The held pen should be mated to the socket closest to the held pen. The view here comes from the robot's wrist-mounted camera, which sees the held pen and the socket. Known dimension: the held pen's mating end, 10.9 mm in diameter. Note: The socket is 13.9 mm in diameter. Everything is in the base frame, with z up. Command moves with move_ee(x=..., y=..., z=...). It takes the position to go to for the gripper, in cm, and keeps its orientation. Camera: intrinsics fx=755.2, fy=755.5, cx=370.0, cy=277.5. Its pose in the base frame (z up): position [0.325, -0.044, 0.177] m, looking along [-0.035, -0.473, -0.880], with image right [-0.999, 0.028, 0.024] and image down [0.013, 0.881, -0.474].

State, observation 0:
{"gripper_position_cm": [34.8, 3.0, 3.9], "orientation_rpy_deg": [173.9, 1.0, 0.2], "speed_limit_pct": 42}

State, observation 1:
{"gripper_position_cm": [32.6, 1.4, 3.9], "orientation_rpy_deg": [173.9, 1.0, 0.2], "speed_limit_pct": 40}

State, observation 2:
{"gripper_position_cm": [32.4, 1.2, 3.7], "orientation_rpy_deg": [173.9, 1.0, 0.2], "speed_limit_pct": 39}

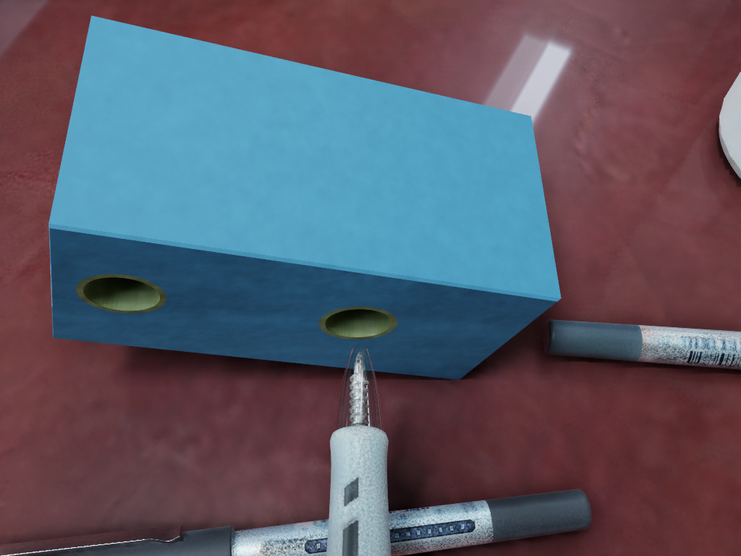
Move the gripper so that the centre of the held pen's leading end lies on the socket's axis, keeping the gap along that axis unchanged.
move_ee(x=32.4, y=1.2, z=3.2)

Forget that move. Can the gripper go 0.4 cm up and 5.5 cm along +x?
move_ee(x=37.9, y=1.2, z=4.1)

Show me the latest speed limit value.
39%

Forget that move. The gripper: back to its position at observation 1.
move_ee(x=32.6, y=1.4, z=3.9)
